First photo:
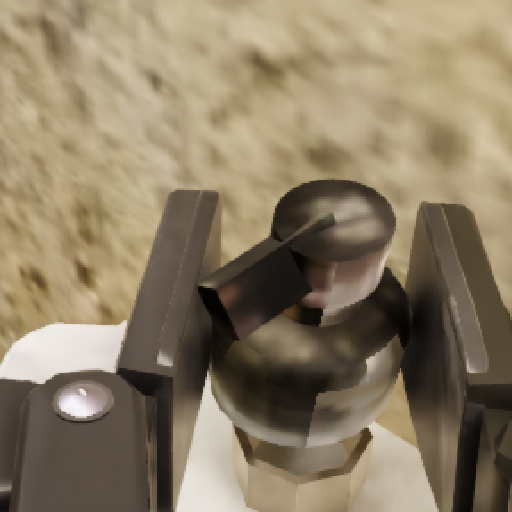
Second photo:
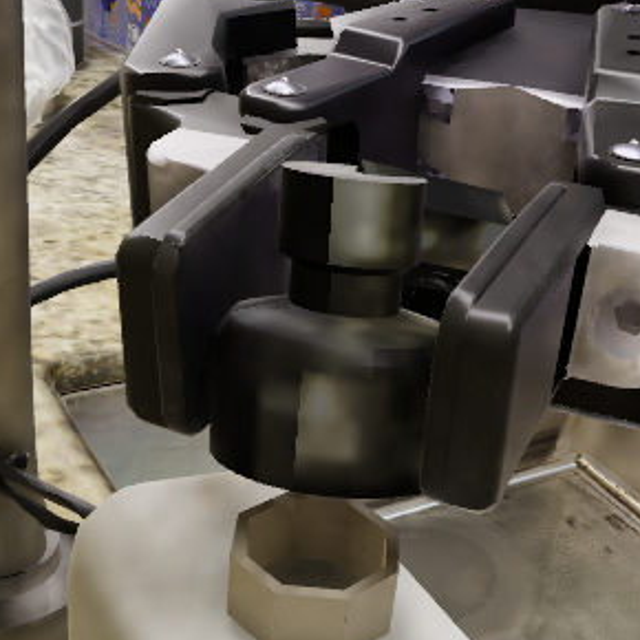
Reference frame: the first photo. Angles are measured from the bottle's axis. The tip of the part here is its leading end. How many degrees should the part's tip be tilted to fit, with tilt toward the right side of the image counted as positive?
5°
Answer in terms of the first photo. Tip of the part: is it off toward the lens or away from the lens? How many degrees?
Away from the lens, 11°
